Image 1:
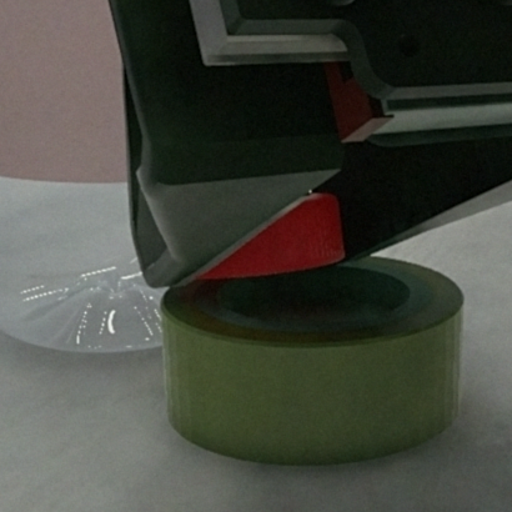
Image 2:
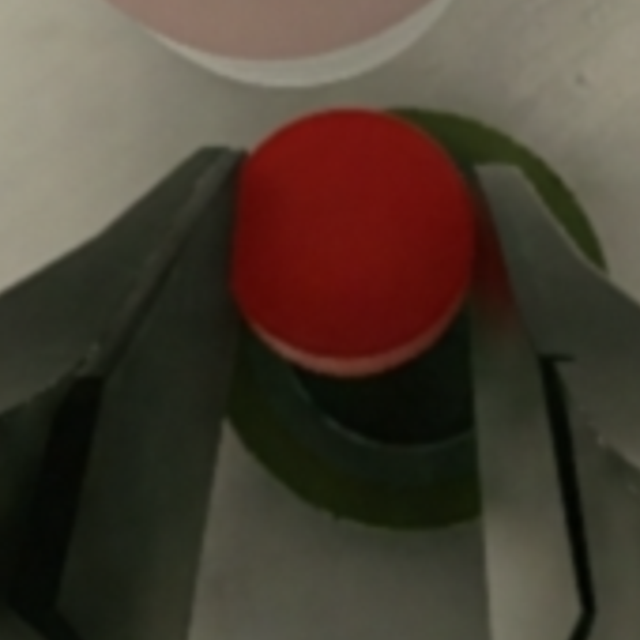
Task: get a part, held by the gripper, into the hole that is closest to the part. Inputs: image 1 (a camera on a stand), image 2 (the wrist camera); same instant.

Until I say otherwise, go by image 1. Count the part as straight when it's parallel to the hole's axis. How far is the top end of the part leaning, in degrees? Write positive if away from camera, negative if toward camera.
+10°
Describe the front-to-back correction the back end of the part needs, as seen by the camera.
Leaning toward the camera
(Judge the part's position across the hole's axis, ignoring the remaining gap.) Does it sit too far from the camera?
Yes.
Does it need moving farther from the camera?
No.
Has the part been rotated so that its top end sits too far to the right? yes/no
no
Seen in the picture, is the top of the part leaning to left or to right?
left
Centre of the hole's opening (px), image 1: [314, 291]
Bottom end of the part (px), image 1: [257, 264]
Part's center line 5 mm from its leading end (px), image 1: [254, 237]
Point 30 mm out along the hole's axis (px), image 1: [311, 125]
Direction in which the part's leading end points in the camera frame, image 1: [0.08, 0.99, 0.13]
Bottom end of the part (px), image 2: [350, 248]
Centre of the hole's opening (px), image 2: [407, 311]
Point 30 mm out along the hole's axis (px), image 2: [405, 311]
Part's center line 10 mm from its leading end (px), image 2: [346, 228]
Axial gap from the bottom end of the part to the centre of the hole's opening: 4.2 mm
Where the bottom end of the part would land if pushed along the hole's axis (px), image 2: [352, 249]
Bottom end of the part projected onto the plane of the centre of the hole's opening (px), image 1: [258, 287]
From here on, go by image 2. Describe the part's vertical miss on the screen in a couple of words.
Too far up
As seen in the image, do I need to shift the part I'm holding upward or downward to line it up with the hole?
downward
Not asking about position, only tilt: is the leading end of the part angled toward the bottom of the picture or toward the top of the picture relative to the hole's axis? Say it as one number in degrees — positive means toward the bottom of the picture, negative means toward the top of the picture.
11
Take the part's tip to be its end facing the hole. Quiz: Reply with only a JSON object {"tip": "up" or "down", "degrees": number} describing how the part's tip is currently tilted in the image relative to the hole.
{"tip": "down", "degrees": 11}
